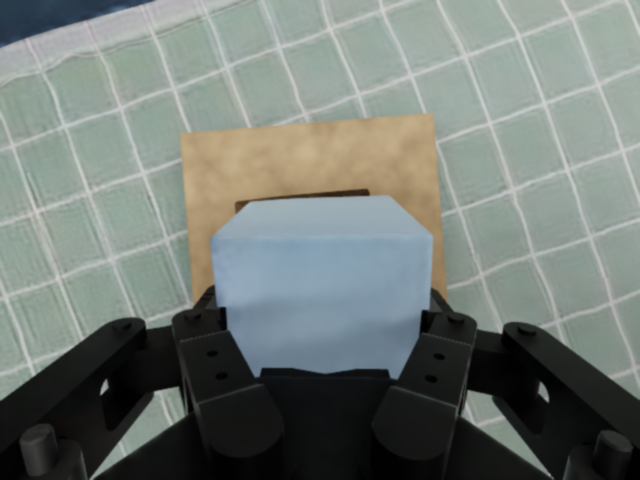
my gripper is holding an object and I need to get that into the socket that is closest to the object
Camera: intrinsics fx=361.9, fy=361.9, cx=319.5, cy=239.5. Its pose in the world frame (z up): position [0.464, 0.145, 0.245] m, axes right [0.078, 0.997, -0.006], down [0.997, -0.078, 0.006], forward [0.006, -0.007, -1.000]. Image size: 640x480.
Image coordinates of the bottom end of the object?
(321, 266)
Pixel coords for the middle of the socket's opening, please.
(307, 263)
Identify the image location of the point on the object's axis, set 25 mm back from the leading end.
(321, 285)
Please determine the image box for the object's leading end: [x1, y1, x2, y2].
[248, 194, 389, 330]
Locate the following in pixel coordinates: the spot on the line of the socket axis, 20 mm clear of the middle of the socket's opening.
(306, 266)
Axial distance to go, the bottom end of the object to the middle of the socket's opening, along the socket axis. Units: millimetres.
Unclear from nearly end-on: about 5 to 26 mm. A side view would settle it.
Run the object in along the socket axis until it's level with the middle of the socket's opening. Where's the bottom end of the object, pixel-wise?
(321, 264)
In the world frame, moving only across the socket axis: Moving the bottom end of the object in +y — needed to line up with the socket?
no
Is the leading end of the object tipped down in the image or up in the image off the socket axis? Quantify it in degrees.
15° up
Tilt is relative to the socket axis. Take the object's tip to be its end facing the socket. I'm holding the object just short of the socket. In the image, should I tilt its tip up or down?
Down
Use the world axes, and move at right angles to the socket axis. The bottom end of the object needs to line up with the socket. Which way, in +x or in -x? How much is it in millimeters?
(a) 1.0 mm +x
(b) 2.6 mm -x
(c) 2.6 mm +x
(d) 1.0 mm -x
d
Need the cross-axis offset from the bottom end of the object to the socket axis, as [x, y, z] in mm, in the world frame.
[-1.0, -7.5, 0.0]
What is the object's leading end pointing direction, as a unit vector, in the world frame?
[-0.26, 0.01, -0.97]
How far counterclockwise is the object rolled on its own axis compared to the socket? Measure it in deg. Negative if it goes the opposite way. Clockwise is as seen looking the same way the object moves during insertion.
-3
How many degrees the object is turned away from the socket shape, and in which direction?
3° clockwise
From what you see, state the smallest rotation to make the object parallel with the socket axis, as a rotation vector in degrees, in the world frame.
[-1, -15, 0]
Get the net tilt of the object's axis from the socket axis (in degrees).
15
